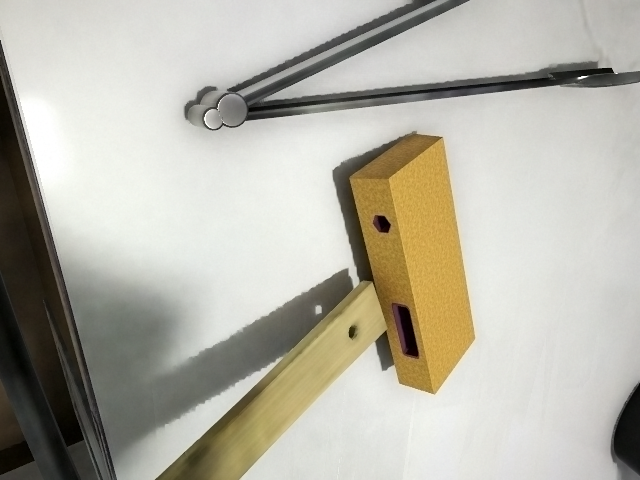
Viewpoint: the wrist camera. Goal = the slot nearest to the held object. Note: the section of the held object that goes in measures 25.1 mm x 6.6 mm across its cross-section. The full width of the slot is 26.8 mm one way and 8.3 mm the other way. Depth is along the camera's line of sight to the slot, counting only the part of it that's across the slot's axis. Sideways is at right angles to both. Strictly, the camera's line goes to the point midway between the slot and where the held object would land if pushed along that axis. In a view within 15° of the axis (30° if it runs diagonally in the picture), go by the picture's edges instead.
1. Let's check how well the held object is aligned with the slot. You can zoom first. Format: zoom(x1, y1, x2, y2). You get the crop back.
zoom(180, 160, 500, 480)
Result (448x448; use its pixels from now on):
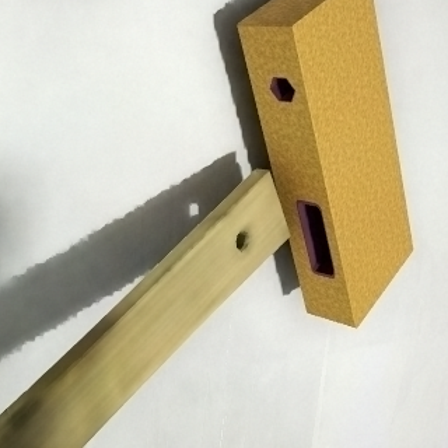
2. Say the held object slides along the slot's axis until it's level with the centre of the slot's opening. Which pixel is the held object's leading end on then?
[282, 193]
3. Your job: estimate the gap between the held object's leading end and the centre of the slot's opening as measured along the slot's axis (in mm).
5 mm
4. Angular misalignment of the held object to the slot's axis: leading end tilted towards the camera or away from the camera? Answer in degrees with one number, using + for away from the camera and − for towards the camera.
-1
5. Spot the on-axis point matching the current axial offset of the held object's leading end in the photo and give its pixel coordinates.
[308, 249]
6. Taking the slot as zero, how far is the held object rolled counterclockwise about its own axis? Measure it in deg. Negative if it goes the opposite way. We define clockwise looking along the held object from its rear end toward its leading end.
+3
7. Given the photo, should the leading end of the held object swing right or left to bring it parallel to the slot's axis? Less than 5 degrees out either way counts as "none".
none
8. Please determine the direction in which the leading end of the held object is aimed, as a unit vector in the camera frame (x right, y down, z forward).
[0.62, -0.48, 0.62]
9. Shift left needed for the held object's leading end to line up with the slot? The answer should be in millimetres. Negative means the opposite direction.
-17
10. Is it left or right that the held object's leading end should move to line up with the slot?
right
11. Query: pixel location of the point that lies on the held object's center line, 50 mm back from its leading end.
[171, 305]
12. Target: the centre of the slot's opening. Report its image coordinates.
[316, 240]
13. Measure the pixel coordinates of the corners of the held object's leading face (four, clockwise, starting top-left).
[256, 166], [272, 168], [292, 236], [276, 233]
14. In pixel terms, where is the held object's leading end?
[274, 202]
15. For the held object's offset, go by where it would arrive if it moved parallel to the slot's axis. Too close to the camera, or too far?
Too close.
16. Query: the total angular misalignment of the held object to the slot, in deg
1 degree
